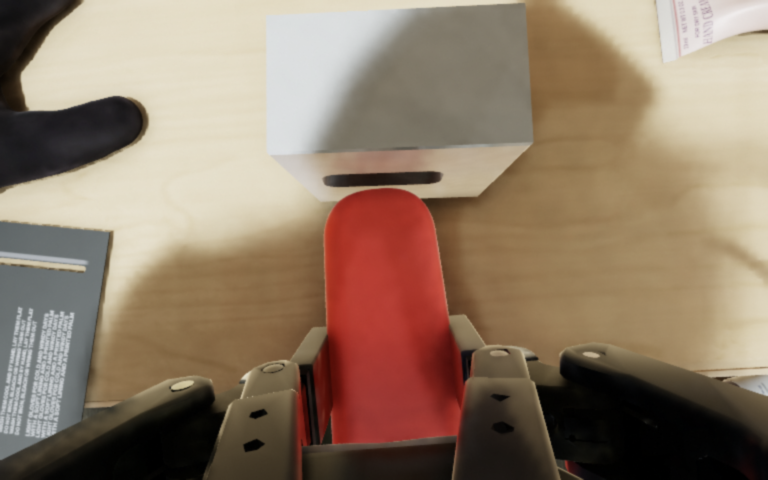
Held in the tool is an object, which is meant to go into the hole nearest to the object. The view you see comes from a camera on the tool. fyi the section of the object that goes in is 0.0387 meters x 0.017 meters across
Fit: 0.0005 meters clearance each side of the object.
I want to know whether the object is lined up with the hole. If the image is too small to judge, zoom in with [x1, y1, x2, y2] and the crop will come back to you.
[120, 20, 580, 480]
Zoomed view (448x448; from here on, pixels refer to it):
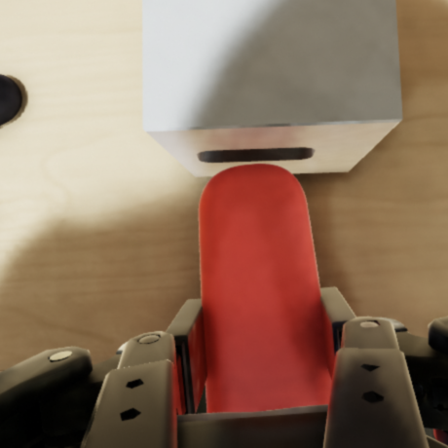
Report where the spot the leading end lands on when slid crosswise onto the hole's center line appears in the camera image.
x=255, y=165
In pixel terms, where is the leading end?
x=248, y=167
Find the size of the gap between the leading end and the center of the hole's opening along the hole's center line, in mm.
3
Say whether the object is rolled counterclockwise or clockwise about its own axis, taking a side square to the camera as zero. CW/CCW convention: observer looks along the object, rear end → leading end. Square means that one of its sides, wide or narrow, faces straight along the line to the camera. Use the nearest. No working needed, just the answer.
counterclockwise
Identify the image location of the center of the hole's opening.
x=255, y=155
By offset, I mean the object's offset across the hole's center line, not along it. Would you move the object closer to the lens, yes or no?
Yes
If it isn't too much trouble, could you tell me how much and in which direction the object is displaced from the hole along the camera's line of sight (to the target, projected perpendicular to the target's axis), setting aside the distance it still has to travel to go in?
2 mm away from the camera
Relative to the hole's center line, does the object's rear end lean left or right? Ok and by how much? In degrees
4° right
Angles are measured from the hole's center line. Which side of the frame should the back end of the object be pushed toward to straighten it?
Left
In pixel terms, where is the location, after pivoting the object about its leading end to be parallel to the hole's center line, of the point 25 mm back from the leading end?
x=250, y=239
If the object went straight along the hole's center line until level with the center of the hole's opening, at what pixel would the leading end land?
x=248, y=157
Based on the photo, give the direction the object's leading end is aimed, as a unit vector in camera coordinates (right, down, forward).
[-0.10, -0.99, 0.08]
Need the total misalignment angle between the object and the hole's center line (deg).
4
